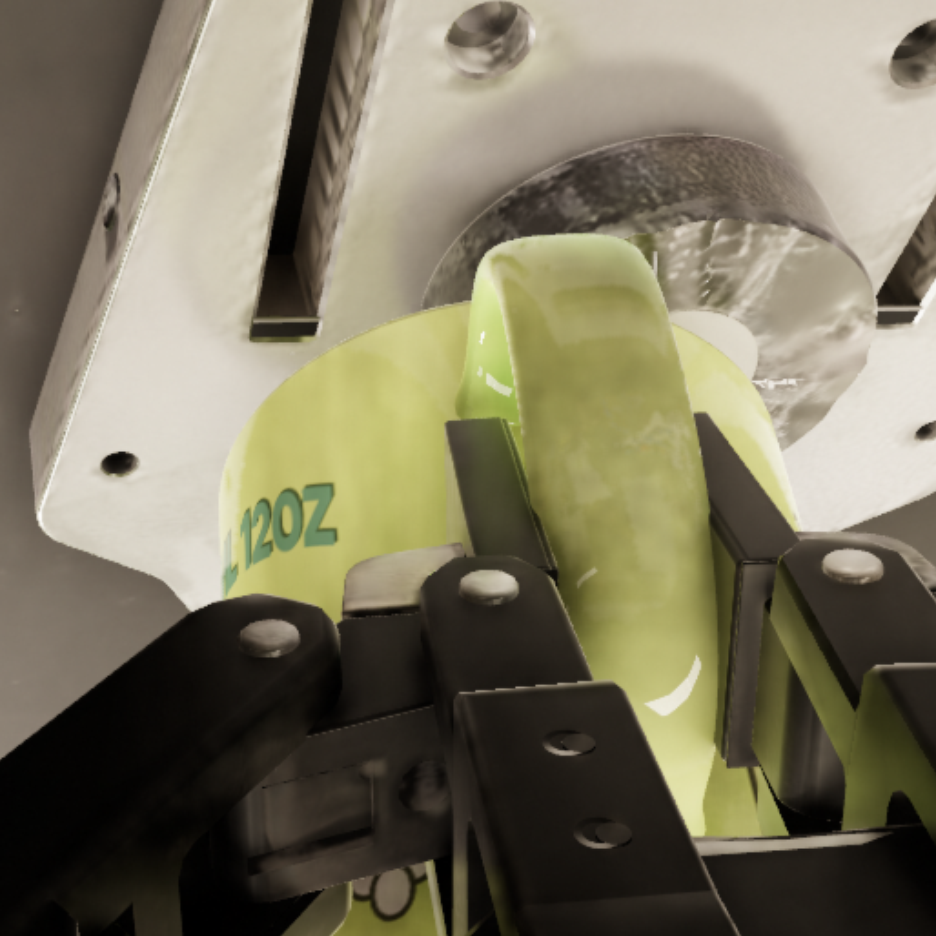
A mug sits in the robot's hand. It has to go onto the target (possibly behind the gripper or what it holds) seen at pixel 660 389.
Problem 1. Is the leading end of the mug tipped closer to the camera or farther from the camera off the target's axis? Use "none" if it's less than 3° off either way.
Farther
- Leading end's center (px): (495, 493)
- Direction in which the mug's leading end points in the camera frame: [-0.05, -0.74, 0.67]
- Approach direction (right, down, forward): [-0.19, -0.75, 0.63]
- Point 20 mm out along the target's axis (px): (703, 486)
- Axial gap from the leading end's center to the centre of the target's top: 11.3 mm
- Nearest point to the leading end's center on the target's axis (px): (684, 442)
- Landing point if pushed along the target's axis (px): (477, 438)
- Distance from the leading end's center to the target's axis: 30.3 mm
